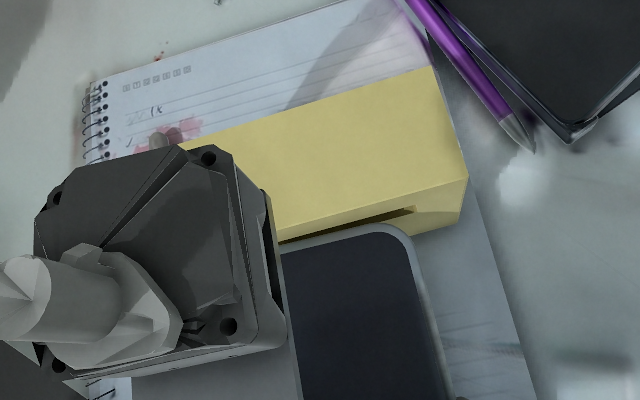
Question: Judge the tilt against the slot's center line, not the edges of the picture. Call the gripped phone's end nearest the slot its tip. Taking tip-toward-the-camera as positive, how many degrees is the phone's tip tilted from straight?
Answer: 4 degrees

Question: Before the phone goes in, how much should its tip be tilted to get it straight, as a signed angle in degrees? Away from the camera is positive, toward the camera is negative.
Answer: +4°

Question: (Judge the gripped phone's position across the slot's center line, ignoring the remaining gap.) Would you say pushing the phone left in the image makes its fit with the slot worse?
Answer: Yes

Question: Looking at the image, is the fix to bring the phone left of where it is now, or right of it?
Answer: The fix is to bring it right.

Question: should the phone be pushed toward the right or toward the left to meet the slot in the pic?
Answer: toward the right
